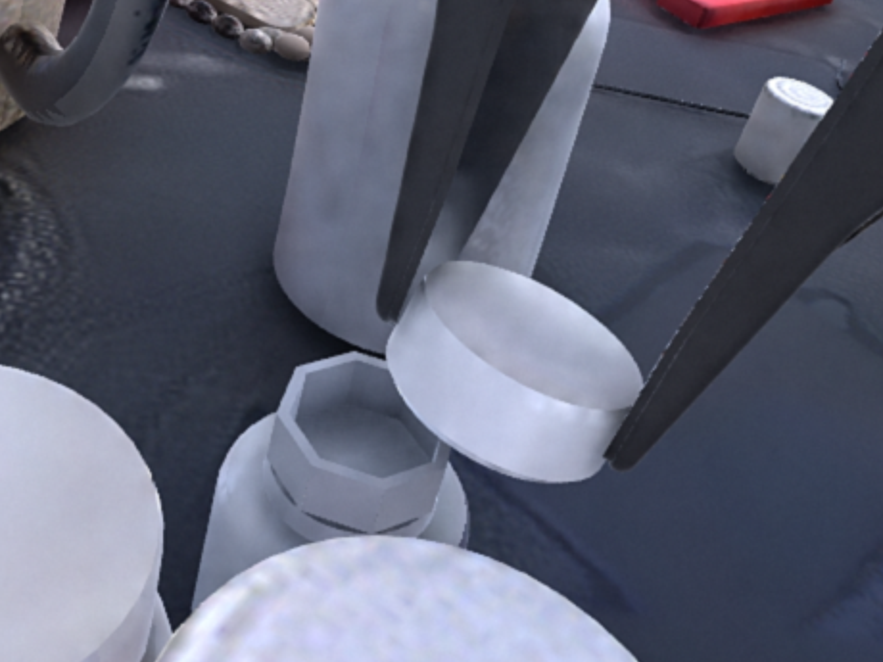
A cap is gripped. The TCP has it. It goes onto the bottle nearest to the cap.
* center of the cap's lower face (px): (490, 406)
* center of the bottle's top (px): (368, 415)
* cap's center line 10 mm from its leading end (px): (530, 335)
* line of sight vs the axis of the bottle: 47 degrees
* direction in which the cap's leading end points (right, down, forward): [-0.39, 0.86, 0.33]
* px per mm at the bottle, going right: 8.5
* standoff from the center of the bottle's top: 8.2 mm
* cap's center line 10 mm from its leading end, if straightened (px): (513, 339)
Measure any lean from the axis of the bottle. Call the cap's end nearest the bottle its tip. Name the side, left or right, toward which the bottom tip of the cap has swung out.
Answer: left
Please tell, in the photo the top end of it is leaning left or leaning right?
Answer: right
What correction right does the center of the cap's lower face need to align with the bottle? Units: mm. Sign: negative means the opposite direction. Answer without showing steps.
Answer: -13.0
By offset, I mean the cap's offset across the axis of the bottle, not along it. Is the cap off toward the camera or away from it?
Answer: toward
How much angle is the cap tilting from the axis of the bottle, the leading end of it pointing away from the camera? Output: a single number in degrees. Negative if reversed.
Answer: -12
